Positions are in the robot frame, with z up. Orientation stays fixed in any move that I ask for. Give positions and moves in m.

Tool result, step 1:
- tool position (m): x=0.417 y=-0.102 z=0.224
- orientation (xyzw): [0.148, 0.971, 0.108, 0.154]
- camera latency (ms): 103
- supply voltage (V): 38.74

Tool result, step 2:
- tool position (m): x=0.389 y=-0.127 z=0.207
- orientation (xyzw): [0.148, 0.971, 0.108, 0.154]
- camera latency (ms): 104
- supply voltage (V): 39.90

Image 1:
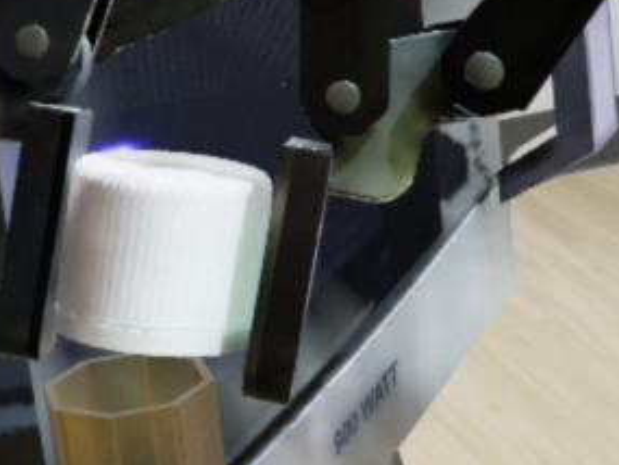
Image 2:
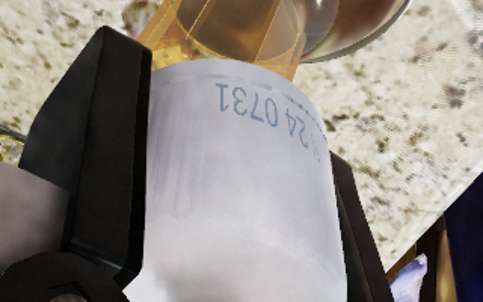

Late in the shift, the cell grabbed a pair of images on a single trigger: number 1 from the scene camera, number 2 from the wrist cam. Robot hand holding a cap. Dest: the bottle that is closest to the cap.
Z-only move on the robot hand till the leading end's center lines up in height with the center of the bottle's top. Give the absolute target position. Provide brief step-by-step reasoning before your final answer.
Now at x=0.389 y=-0.127 z=0.207
Move by x=0.000 y=0.000 z=-0.006
x: 0.389 + 0.000 = 0.389
y: -0.127 + 0.000 = -0.127
z: 0.207 - 0.006 = 0.201
Final answer: x=0.389 y=-0.127 z=0.201
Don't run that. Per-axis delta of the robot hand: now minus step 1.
x=-0.028 y=-0.025 z=-0.017
